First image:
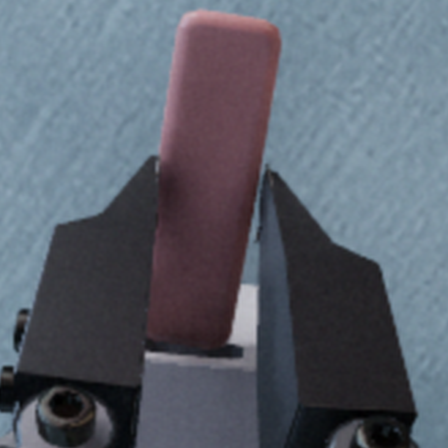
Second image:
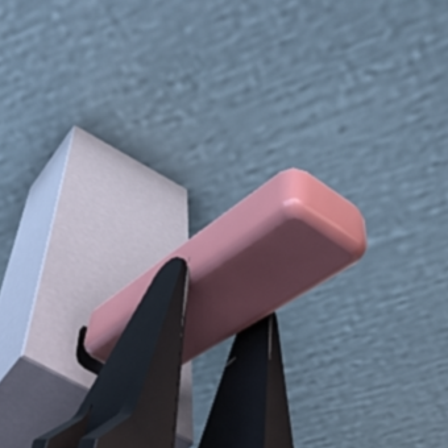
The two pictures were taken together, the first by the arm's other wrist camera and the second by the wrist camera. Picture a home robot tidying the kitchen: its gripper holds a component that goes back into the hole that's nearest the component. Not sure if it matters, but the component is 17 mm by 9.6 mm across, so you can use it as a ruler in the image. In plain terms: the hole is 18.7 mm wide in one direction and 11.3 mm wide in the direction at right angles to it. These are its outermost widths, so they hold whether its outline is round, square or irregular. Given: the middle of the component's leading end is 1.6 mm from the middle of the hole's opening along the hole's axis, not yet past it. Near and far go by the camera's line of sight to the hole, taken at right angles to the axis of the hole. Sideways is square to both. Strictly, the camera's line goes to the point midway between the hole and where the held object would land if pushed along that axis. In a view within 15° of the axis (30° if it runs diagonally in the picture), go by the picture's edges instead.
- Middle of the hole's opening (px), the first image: (191, 348)
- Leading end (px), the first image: (182, 337)
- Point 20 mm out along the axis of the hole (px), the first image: (199, 237)
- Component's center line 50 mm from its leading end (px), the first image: (226, 59)
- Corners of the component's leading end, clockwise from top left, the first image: (142, 320), (225, 333), (224, 355), (135, 341)
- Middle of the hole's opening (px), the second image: (118, 362)
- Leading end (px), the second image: (114, 351)
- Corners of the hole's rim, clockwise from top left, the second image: (80, 321), (158, 362), (157, 405), (74, 363)
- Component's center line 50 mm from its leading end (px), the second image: (299, 229)
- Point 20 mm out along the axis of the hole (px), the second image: (175, 300)
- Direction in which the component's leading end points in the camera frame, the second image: [-0.55, 0.55, 0.63]
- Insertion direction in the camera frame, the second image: [-0.51, 0.72, 0.48]
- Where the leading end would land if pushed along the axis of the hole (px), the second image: (110, 356)
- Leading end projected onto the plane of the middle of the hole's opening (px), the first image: (181, 346)
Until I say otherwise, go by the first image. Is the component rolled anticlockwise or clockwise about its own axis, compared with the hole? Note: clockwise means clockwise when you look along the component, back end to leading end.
Anticlockwise
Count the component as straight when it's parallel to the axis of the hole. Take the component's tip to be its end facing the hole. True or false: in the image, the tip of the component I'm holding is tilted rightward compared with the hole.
False
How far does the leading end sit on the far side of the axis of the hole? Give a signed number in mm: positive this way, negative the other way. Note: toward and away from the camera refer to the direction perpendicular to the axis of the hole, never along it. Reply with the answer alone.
0.8
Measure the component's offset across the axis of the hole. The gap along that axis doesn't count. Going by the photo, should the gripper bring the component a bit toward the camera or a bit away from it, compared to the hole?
A bit toward the camera, 0.8 mm.
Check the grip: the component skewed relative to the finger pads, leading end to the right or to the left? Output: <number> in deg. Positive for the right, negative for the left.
-1.2
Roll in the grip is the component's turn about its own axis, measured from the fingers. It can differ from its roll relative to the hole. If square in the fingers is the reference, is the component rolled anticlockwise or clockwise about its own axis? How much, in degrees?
Clockwise, 4.8 degrees
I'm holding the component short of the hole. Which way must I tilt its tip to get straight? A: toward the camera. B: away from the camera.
A
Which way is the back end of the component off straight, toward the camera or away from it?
Toward the camera, by 12.3°.
